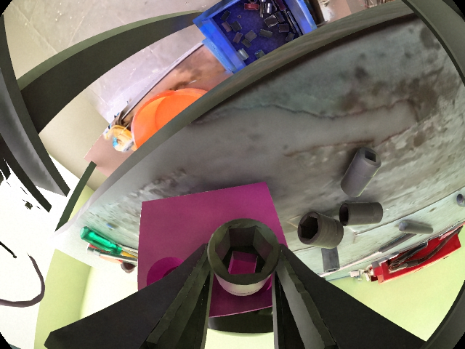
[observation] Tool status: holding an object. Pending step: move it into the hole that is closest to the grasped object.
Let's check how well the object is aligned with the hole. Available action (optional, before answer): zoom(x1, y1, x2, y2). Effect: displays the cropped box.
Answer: zoom(170, 209, 310, 349)
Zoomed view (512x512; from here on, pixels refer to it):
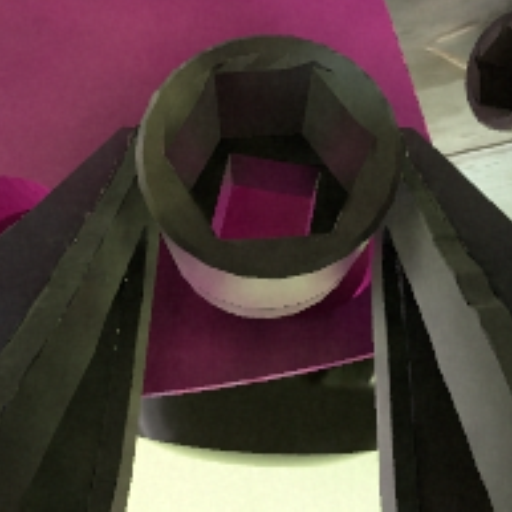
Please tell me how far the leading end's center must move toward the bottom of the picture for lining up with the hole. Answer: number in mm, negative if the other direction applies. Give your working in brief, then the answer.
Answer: Leading end at (263, 229), hole at (290, 224)
Gap along the axis ≈ 3.5 mm
Pushed straight in, it lands at (263, 233)
Its miss has a component of 8.4 px toward the bottom of the picture
Scale that way ≈ 5.97 px/mm
Offset = 8.4 / 5.97 = 1.4 mm
Answer: -1.4
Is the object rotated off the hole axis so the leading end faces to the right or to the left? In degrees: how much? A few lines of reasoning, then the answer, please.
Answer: Leading end at (263, 229)
30 mm back along its center line: (268, 170)
If it were straight, that would be at (263, 177)
The difference has a component of 5.0 px to the right
At about 8.73 px/mm, that's 5.0 / 8.73 = 0.6 mm
Its rear end leans asin(0.6 / 30) = 1° that way, so its leading end points to the left
Answer: left, 1 deg
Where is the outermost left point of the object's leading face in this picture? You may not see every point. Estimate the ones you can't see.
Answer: (170, 229)
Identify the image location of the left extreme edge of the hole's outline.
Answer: (191, 226)
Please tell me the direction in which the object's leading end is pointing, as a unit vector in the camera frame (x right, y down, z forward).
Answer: [0.03, 0.67, 0.74]
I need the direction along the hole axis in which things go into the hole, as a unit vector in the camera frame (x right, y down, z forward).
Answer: [0.05, 0.65, 0.76]
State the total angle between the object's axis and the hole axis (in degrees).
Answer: 2 deg
